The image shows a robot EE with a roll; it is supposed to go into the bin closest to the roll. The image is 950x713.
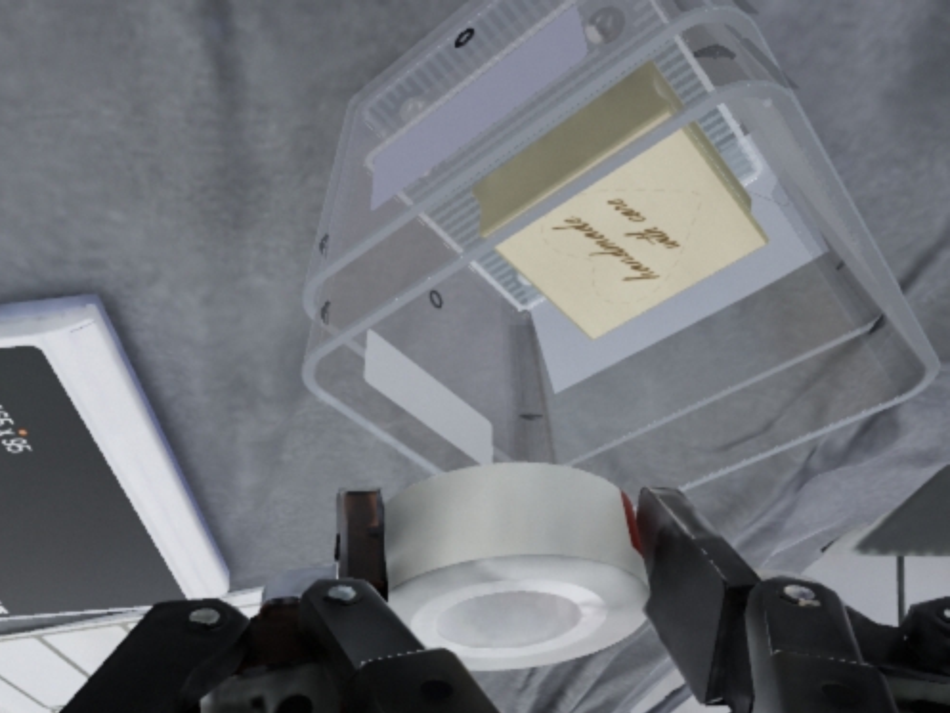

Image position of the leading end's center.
[496, 533]
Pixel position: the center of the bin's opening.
[622, 377]
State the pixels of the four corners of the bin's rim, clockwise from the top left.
[297, 372], [760, 77], [936, 382], [546, 542]
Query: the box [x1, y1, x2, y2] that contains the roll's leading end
[364, 461, 632, 589]
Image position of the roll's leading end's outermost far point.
[516, 587]
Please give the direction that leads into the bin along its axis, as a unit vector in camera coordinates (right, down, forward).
[-0.02, -0.81, 0.58]
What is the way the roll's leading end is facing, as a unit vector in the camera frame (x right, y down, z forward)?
[-0.01, -0.83, 0.55]
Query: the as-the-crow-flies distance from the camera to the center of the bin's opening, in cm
19.7 cm
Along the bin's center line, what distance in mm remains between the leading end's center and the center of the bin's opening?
28 mm
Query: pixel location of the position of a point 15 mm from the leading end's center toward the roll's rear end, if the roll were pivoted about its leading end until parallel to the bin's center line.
[506, 600]
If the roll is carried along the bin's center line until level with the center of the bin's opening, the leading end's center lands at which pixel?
[481, 424]
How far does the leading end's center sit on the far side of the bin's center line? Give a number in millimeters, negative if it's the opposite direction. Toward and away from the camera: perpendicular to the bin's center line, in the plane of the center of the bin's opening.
6
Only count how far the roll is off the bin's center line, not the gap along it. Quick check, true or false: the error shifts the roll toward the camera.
False
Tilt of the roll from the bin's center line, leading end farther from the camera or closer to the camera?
closer
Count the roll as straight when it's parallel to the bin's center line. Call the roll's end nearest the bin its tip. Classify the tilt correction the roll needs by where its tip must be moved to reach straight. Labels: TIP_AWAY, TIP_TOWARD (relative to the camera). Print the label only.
TIP_AWAY
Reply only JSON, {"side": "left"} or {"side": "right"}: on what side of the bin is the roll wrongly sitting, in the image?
{"side": "left"}
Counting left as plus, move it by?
-31 mm
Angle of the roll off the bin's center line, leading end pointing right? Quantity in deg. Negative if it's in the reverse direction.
1
